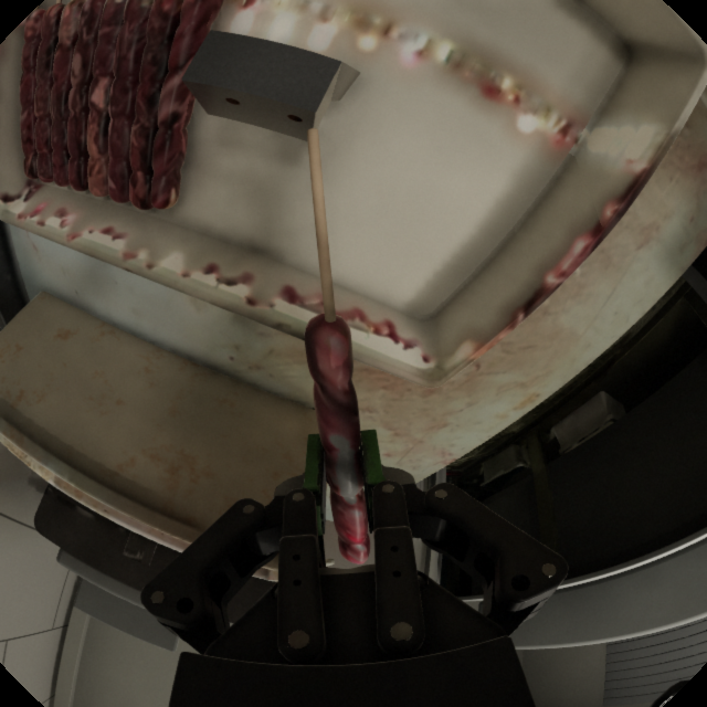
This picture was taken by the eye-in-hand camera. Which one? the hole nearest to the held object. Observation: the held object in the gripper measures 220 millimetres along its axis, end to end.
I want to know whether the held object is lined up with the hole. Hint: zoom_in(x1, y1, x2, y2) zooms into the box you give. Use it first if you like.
zoom_in(240, 100, 360, 220)
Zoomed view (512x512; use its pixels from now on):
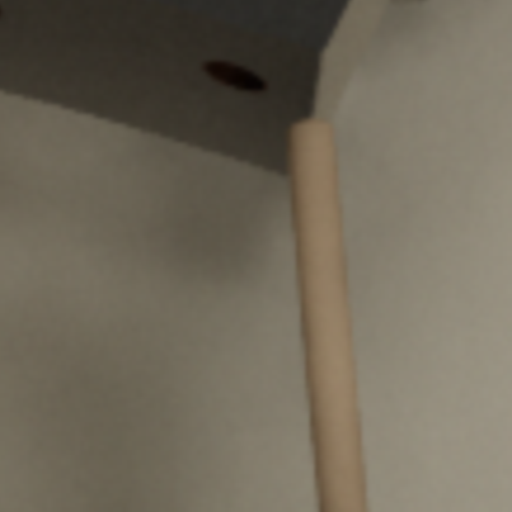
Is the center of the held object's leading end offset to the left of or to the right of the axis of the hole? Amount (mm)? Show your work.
Leading end at (309, 125), hole at (235, 76)
Gap along the axis ≈ 2.5 mm
Pushed straight in, it lands at (320, 101)
Its miss has a component of 88.0 px to the right
Scale that way ≈ 11.49 px/mm
Offset = 88.0 / 11.49 = 7.7 mm
So: Right, 7.7 mm
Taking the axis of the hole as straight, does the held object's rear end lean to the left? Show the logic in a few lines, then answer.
Leading end at (309, 125)
20 mm back along its center line: (327, 341)
If it were straight, that would be at (220, 330)
The difference has a component of 102.2 px to the right
At about 11.77 px/mm, that's 102.2 / 11.77 = 8.7 mm
Its rear end leans asin(8.7 / 20) = 26° that way, so its leading end points to the left
So: No
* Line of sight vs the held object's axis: 69°
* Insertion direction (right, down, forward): [0.36, -0.89, -0.27]
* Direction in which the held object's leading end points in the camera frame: [-0.08, -0.94, -0.33]
